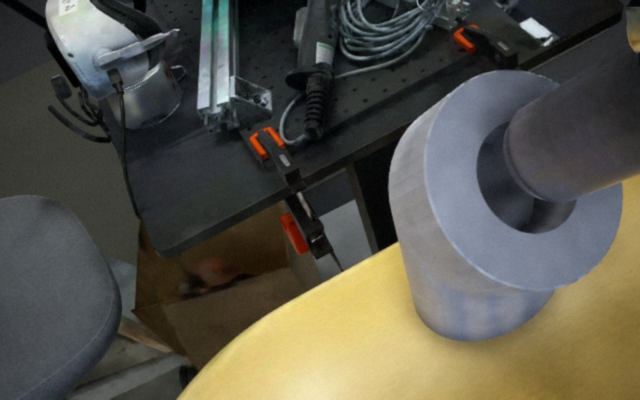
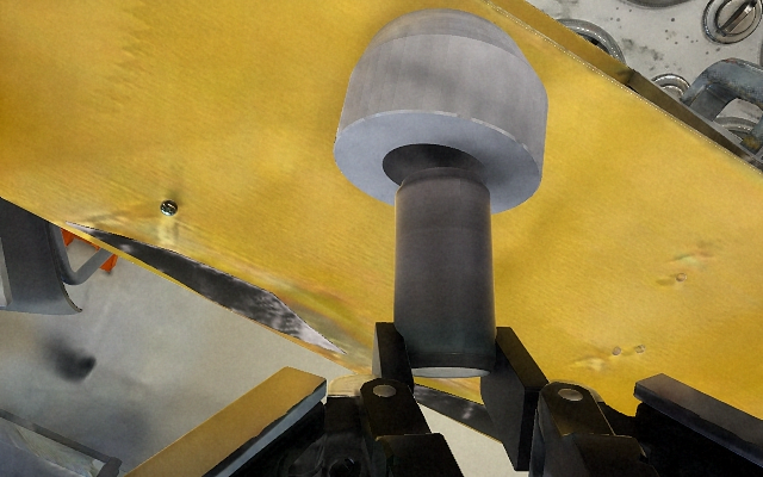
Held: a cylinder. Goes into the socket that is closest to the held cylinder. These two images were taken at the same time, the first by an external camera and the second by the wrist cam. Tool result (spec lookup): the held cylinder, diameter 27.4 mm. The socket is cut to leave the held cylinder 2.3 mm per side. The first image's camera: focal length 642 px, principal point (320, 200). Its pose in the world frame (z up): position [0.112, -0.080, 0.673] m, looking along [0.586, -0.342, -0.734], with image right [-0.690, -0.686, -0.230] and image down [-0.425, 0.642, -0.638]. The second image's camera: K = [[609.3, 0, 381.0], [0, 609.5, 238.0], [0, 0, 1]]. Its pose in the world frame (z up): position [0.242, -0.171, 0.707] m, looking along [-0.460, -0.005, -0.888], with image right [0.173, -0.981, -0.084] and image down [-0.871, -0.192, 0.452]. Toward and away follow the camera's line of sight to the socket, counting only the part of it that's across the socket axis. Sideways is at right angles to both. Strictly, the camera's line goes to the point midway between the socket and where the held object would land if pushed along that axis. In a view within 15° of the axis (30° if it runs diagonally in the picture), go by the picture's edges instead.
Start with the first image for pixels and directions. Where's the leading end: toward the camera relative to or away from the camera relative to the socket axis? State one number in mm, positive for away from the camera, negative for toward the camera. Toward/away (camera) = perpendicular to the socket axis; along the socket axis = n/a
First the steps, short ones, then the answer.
The first image: leading end at (538, 157), socket at (528, 175)
The second image: leading end at (442, 184), socket at (434, 172)
Let g be the gap along the axis, d the offset away from the first image's camera, and s the offset downward in the first image
s ≈ -3.4 mm
In the first image it looks 4.1 mm out along the axis: 0.6 g + 0.8 d + 0.01 s = 4.1
In the second image it looks 3.2 mm out along the axis: 0.88 g + 0.2 d + 0.44 s = 3.2
Solving: g = 5.0 mm, d = 1.4 mm
=> 1.4

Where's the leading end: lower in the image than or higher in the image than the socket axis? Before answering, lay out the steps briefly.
Leading end at (538, 157), socket at (528, 175)
Gap along the axis ≈ 5.0 mm
Pushed straight in, it lands at (527, 162)
Its miss has a component of 12.6 px up in the image
Scale that way ≈ 3.67 px/mm
Offset = 12.6 / 3.67 = 3.4 mm
=> higher

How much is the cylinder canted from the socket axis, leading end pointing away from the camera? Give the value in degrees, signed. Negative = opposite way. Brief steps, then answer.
If it were straight, the cylinder would be seen about 38° from end-on
It's seen about 48° from end-on
Its tail end leans 48 - 38 = 10° away from the camera, so its leading end points toward the camera
=> -10

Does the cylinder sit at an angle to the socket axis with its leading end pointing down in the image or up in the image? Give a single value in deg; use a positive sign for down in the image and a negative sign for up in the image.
1
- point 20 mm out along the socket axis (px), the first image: (576, 156)
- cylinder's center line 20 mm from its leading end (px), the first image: (597, 129)
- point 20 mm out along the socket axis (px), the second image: (424, 233)
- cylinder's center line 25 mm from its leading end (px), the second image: (443, 266)
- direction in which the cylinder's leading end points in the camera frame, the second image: [0.02, -0.94, 0.33]
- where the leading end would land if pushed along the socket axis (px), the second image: (444, 169)

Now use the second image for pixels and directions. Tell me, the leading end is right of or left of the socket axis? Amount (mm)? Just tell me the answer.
right, 2.8 mm

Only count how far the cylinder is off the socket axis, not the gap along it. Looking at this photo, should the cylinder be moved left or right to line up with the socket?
It should be moved left.
